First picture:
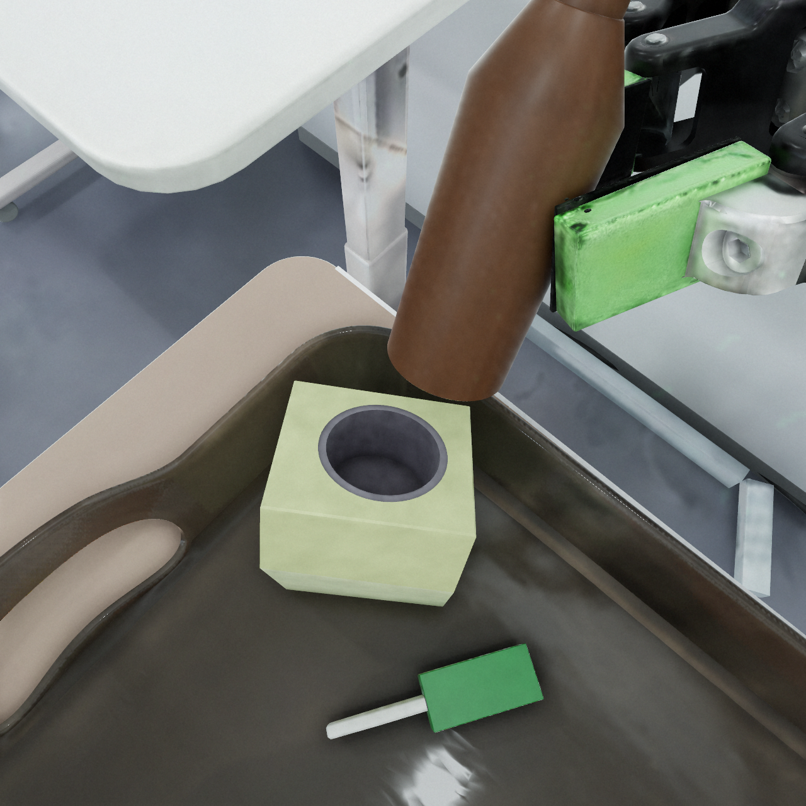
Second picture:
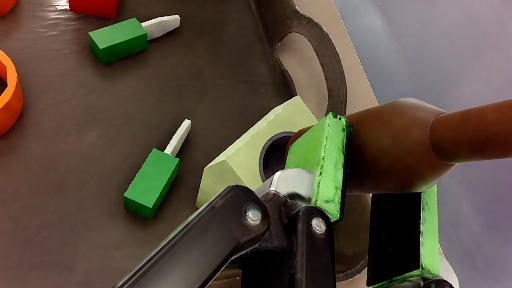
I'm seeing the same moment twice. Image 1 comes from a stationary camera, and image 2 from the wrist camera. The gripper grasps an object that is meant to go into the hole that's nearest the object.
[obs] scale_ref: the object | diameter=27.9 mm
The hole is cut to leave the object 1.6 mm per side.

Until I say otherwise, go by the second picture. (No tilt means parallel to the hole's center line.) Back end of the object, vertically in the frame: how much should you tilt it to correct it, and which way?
4°, up
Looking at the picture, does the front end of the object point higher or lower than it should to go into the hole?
higher
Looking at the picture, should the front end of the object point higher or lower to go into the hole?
lower
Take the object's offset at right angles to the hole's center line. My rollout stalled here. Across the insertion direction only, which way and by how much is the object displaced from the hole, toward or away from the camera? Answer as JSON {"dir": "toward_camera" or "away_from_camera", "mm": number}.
{"dir": "toward_camera", "mm": 10.6}
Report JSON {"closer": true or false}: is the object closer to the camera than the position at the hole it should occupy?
{"closer": true}
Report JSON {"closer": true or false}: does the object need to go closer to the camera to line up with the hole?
{"closer": false}
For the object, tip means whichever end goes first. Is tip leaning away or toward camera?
away
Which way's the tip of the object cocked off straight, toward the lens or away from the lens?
Away
